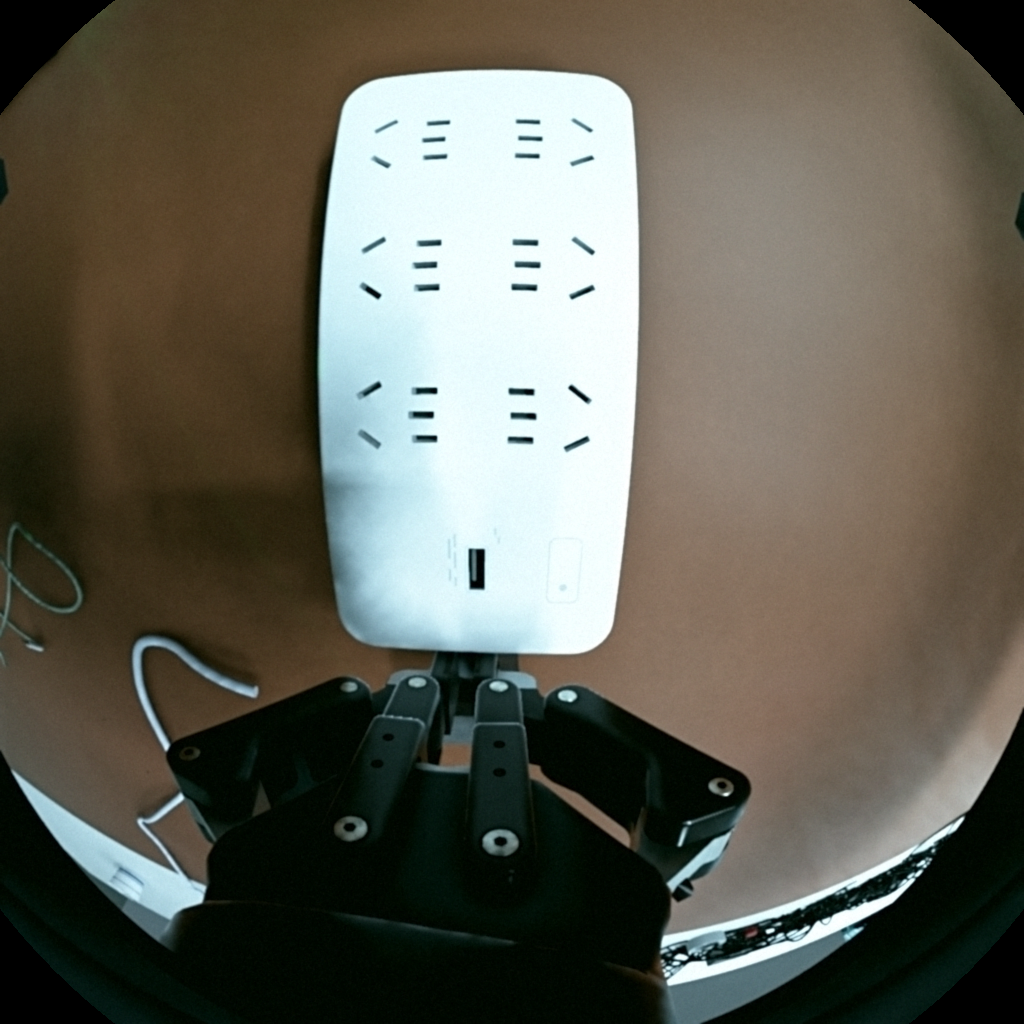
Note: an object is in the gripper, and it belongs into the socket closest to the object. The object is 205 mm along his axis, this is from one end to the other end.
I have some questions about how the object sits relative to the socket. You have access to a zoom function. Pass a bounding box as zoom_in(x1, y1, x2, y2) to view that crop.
zoom_in(410, 590, 540, 720)
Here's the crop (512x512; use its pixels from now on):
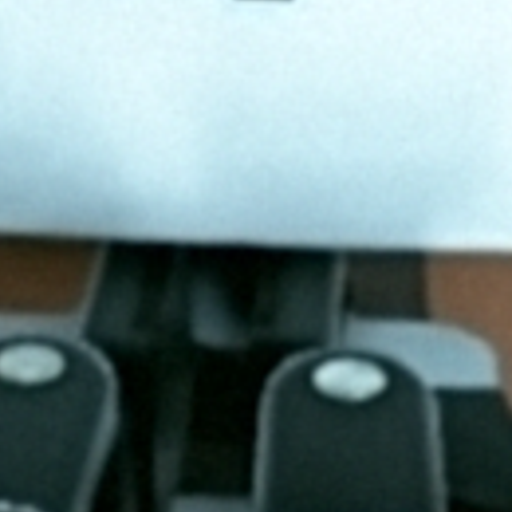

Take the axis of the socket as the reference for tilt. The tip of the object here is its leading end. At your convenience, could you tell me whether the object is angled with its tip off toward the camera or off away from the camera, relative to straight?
Toward

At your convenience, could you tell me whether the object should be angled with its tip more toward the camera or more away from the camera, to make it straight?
Away

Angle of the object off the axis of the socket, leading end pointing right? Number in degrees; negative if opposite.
-1

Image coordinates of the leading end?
(234, 323)

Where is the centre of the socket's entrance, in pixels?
(240, 401)

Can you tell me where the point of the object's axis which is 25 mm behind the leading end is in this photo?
(229, 93)

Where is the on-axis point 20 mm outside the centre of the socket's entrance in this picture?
(233, 240)

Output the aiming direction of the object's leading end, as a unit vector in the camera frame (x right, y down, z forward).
[-0.03, 0.96, 0.28]

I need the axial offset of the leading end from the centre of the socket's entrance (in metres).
0.010 m

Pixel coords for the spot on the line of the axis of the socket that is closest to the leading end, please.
(237, 324)

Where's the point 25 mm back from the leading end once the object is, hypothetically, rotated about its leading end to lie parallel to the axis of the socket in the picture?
(226, 103)

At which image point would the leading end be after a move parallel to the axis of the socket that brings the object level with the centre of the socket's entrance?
(238, 400)
